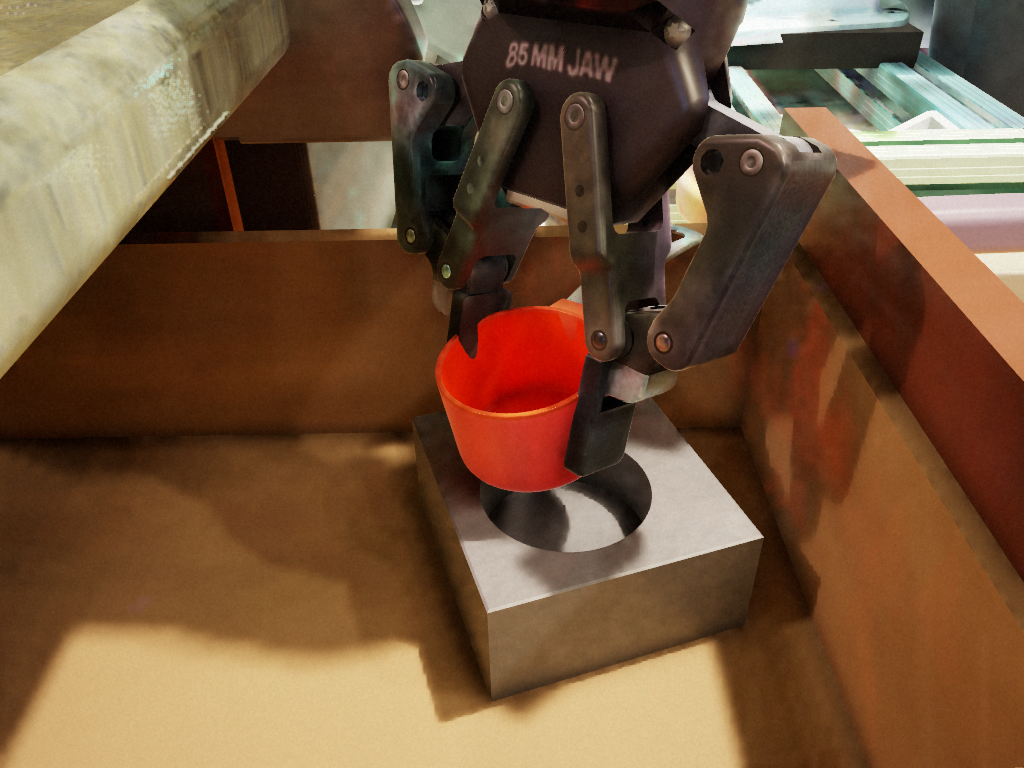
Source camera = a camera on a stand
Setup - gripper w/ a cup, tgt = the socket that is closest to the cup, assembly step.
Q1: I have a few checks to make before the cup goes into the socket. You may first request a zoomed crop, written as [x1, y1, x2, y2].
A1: [330, 210, 760, 640]
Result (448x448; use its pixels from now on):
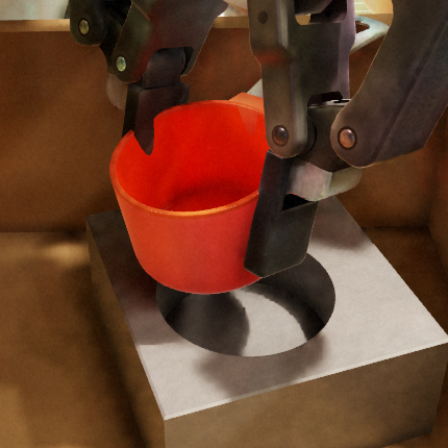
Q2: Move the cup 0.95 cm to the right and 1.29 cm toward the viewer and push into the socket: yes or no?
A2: No. Tilt the cup's rear end 7.9° to the right and 5.4° away from the viewer, pivoting on its leading end. Then make that move, and guide it straight in.
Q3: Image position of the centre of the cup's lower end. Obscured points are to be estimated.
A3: (215, 239)
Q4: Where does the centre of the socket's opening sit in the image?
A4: (245, 290)
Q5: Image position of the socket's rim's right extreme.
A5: (335, 292)
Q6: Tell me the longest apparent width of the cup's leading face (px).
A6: 153 px
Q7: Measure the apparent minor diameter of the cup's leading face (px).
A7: 106 px
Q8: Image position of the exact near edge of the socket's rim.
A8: (245, 356)
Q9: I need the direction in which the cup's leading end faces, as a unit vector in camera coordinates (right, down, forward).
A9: [0.16, 0.75, 0.64]
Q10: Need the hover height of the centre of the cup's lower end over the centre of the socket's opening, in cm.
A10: 0.96 cm
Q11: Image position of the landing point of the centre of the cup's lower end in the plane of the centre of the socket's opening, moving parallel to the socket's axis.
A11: (215, 262)
